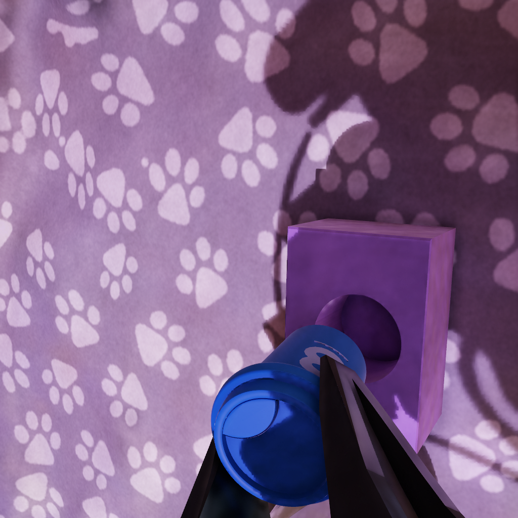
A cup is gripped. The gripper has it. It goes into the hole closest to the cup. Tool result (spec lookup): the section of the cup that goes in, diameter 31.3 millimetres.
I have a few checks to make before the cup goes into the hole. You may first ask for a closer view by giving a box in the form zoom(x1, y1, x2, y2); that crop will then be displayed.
zoom(160, 238, 440, 518)
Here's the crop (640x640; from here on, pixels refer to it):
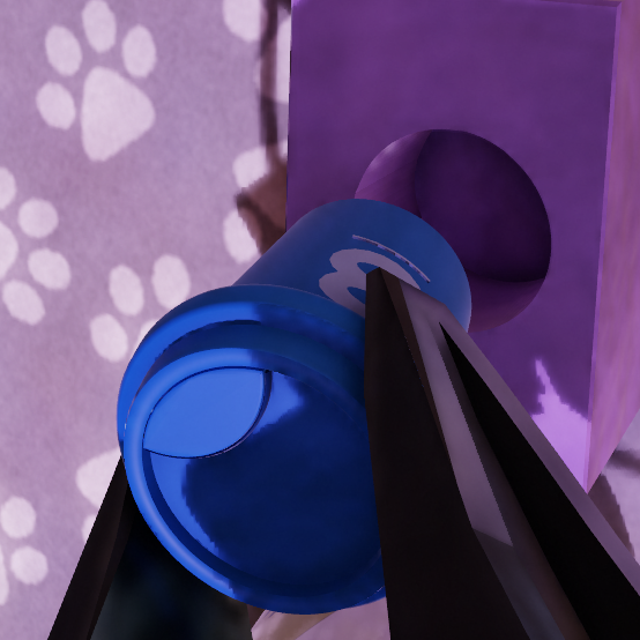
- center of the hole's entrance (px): (447, 231)
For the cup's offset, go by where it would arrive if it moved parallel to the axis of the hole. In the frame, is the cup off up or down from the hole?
up
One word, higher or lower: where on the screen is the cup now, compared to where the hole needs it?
higher
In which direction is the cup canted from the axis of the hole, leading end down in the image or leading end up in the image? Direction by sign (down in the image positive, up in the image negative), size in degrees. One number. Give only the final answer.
-9
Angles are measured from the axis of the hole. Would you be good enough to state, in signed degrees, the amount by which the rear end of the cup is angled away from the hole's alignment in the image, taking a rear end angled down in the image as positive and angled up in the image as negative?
+9°
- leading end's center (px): (373, 287)
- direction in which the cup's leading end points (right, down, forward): [0.36, -0.30, 0.88]
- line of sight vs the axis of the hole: 26 degrees
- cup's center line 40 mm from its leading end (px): (276, 459)
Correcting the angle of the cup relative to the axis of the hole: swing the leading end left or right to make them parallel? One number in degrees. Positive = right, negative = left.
9
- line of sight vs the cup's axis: 32 degrees
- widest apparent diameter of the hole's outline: 213 px
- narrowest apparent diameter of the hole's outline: 186 px
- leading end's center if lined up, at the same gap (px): (361, 293)
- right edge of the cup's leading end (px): (473, 297)
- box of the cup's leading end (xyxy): [278, 194, 473, 376]
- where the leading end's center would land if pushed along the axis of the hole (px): (457, 225)
